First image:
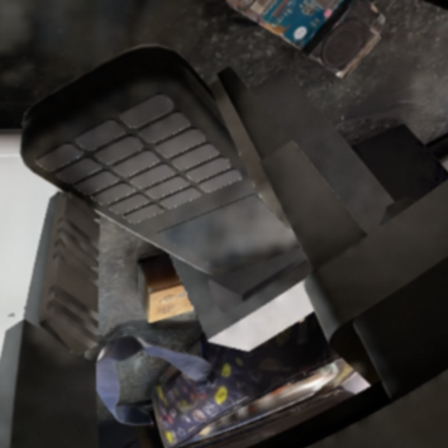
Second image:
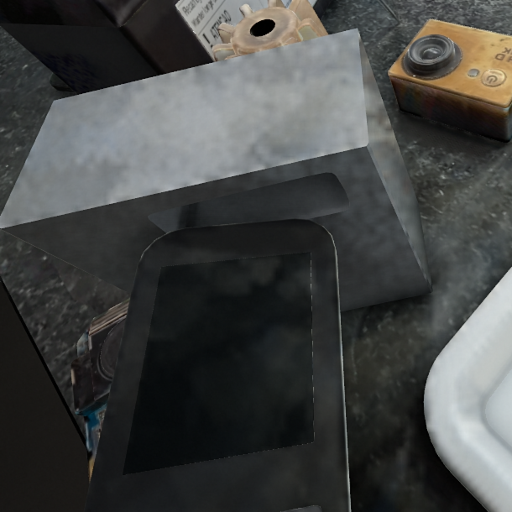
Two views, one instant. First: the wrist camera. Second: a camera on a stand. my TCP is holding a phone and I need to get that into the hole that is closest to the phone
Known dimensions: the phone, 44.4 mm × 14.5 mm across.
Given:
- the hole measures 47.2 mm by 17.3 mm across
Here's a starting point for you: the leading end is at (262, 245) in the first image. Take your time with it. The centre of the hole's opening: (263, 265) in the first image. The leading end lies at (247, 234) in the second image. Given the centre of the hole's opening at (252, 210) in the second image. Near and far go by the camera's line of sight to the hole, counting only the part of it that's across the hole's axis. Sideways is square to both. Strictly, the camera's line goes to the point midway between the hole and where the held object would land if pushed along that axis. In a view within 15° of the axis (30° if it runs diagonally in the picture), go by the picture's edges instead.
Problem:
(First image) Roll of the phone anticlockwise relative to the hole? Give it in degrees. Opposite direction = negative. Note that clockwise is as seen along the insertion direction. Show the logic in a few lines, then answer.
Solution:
Across its leading end, its midline runs from (222, 259) to (305, 230)
Matched to the hole, that would run from (226, 270) to (300, 219)
So it's rolled about 16° clockwise
=> -16
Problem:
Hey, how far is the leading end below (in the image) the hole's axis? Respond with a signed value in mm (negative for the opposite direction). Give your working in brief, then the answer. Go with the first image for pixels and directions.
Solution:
Leading end at (262, 245), hole at (263, 265)
Gap along the axis ≈ 2.7 mm
Pushed straight in, it lands at (265, 247)
Its miss has a component of 17.3 px toward the top of the picture
Scale that way ≈ 2.48 px/mm
Offset = 17.3 / 2.48 = 7.0 mm
=> -7.0
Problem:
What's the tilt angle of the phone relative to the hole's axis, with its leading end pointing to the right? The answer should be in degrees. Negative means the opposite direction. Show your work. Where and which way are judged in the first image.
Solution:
Leading end at (262, 245)
50 mm back along its center line: (199, 195)
If it were straight, that would be at (202, 194)
The difference has a component of 2.1 px to the left
At about 3.11 px/mm, that's 2.1 / 3.11 = 0.7 mm
Its rear end leans asin(0.7 / 50) = 1° that way, so its leading end points to the right
=> +1
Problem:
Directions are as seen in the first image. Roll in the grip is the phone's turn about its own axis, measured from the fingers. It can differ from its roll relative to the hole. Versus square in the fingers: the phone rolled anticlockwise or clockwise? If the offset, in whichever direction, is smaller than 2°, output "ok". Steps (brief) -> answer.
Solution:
Across its leading end, its midline runs from (222, 259) to (305, 230)
Square in the fingers, that would run from (225, 268) to (301, 221)
So it's rolled about 14° clockwise
=> clockwise
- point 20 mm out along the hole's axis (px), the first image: (242, 250)
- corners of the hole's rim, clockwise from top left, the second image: (139, 213), (333, 170), (355, 208), (184, 246)
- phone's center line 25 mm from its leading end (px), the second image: (240, 331)
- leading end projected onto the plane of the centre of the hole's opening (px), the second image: (248, 225)
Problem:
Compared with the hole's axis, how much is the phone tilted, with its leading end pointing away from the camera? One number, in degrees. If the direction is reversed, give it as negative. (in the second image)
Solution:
0
